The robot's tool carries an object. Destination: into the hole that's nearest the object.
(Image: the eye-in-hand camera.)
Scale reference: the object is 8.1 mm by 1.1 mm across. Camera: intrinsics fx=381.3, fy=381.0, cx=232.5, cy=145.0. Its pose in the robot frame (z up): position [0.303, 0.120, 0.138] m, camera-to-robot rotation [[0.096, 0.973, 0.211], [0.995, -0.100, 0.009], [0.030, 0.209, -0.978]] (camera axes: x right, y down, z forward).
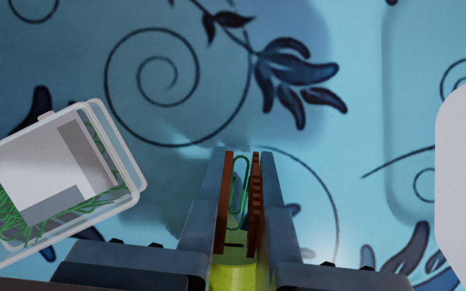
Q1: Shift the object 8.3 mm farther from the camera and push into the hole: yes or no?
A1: No. That move goes the wrong way. Swing the object's back end 5° left and 3° closer to the camera, pivoting on its leading end. Move the object 8.3 mm closer to the camera. Then slide it straight in.
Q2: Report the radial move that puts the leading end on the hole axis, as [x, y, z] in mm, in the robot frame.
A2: [-0.1, -0.5, 8.3]
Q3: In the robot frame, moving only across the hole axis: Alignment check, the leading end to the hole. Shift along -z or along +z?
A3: +z
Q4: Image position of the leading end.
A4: (230, 230)
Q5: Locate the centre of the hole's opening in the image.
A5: (229, 244)
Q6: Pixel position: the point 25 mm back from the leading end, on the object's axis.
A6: (242, 166)
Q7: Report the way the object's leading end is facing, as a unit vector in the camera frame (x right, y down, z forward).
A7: [-0.17, 0.97, 0.15]
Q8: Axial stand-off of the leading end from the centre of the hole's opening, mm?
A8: 1.5 mm
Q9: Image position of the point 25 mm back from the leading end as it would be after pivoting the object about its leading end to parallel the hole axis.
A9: (236, 167)
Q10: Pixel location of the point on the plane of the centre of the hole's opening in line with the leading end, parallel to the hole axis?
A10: (230, 234)
